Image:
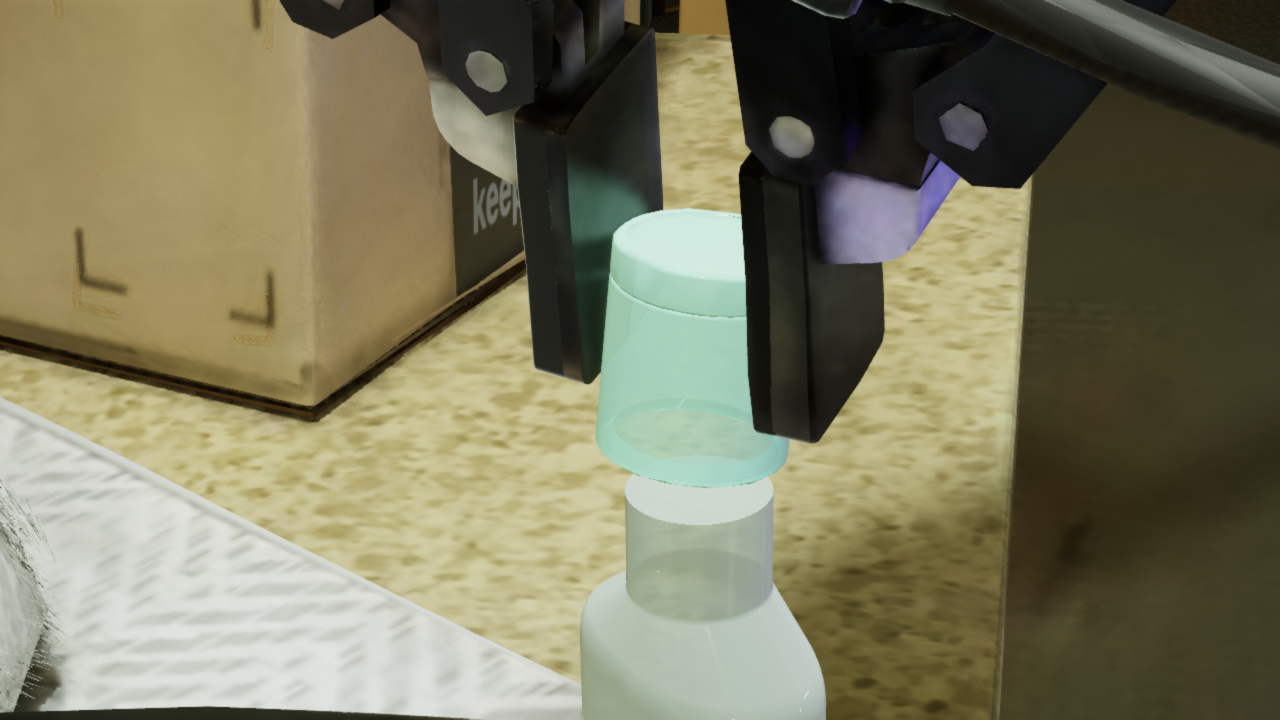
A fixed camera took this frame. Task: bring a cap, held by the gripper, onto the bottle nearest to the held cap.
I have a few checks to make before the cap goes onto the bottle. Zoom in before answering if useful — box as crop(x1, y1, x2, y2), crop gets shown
crop(530, 110, 1040, 620)
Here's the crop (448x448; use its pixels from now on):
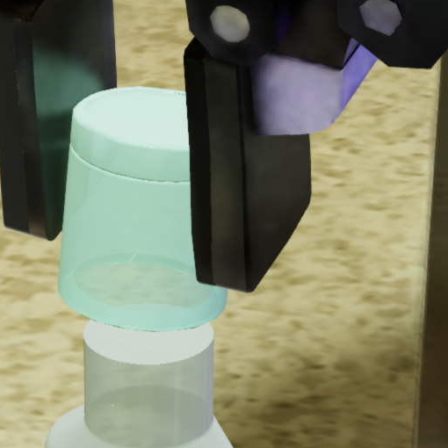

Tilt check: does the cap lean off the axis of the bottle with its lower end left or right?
Left

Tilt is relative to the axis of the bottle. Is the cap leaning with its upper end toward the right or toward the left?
Its upper end is leaning toward the right.

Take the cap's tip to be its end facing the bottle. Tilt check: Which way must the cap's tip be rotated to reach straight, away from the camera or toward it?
The tip must be rotated 3° away from the camera.

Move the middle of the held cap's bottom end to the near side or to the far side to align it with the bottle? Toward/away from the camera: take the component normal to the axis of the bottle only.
Far side

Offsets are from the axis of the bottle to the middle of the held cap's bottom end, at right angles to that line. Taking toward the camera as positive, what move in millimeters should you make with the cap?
-1.6 mm

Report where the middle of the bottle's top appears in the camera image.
(148, 333)

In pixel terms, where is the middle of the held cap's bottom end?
(141, 296)

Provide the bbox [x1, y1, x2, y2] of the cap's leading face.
[57, 261, 226, 332]

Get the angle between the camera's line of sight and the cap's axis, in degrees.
66 degrees

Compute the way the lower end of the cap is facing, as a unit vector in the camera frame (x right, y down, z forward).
[-0.08, 0.92, 0.38]

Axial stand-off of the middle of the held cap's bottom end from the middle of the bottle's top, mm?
6.4 mm

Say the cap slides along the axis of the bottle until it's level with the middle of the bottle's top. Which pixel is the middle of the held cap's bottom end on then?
(142, 338)
